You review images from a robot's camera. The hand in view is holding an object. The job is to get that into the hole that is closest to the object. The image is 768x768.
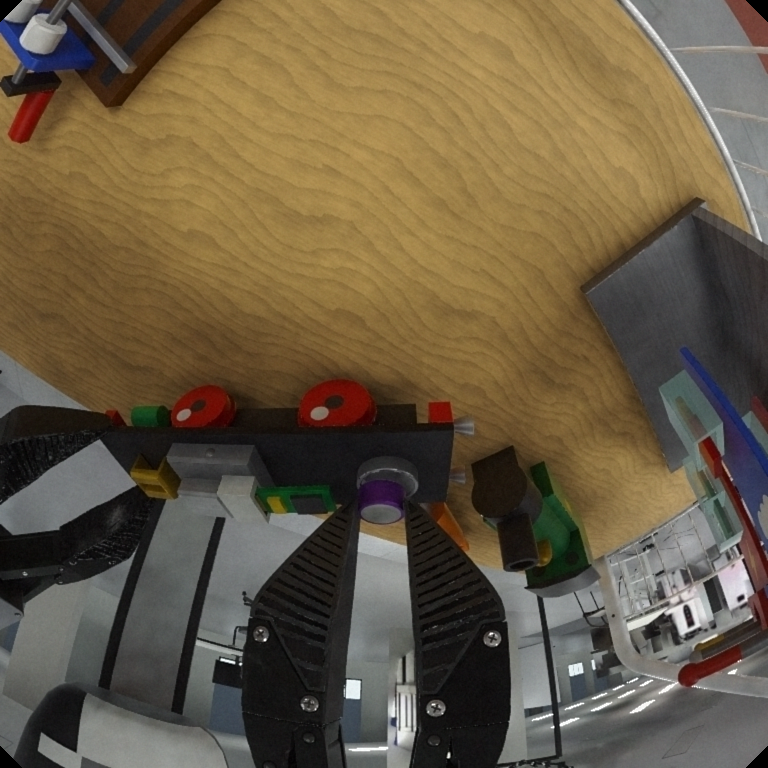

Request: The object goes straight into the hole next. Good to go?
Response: No. Shift the object 2.1 mm to the right and 3.3 mm nearer to the camera. Then slide it straight in.
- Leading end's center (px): x=381, y=491
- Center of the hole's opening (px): x=387, y=486
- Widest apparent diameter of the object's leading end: 47 px
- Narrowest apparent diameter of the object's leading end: 25 px
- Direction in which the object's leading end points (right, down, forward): [0.02, -0.65, 0.76]
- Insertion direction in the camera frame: [0.02, -0.66, 0.75]
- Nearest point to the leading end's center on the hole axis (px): x=387, y=486
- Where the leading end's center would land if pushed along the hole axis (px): x=381, y=491
